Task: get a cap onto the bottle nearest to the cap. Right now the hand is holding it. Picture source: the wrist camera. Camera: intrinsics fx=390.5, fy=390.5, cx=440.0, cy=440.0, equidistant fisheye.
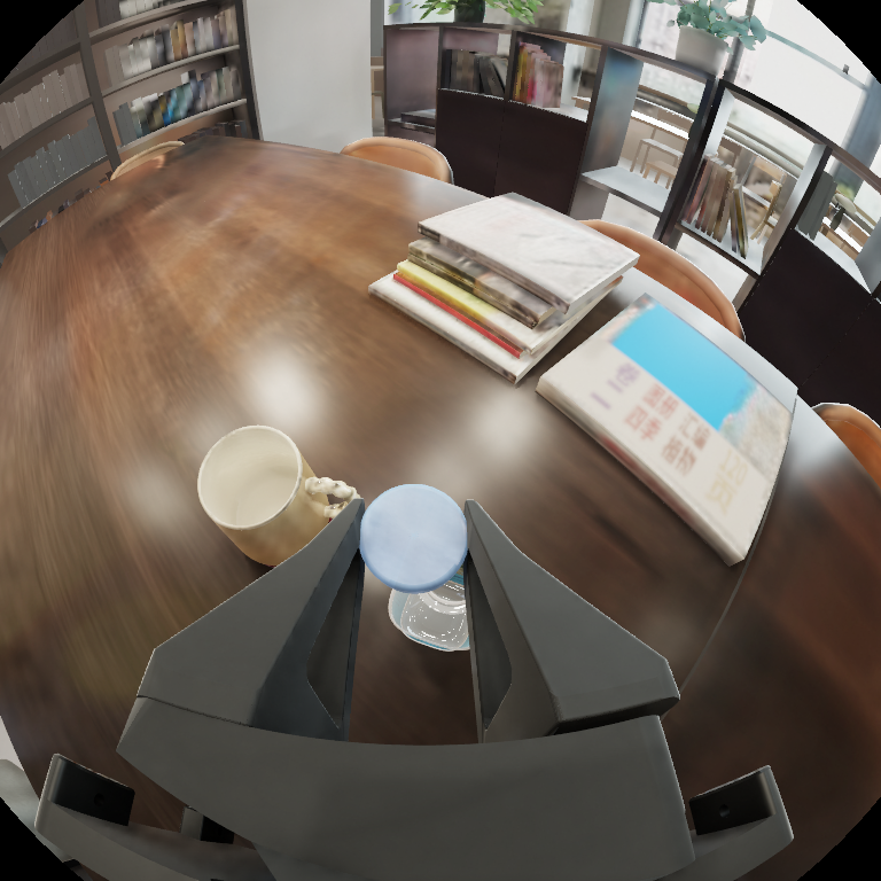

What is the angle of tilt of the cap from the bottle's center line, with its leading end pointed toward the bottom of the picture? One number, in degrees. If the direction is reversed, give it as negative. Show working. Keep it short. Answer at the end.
Leading end at (414, 544)
10 mm back along its center line: (413, 539)
If it were straight, that would be at (413, 534)
The difference has a component of 4.5 px toward the bottom of the picture
At about 3.32 px/mm, that's 4.5 / 3.32 = 1.4 mm
Its rear end leans asin(1.4 / 10) = 8° that way, so its leading end points toward the top of the picture
Final answer: -8

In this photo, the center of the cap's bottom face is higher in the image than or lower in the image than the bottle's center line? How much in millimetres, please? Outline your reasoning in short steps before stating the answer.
Leading end at (414, 544), bottle at (455, 569)
Gap along the axis ≈ 36.9 mm
Pushed straight on, it lands at (415, 571)
Its miss has a component of 1.9 px toward the bottom of the picture
Scale that way ≈ 2.42 px/mm
Offset = 1.9 / 2.42 = 0.8 mm
Final answer: lower, 0.8 mm

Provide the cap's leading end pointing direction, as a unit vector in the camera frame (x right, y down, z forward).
[-0.05, 0.41, 0.91]

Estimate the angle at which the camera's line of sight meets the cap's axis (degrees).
9°

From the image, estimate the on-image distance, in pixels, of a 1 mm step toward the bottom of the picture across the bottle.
2.4

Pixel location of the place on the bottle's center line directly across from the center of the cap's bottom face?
(465, 542)
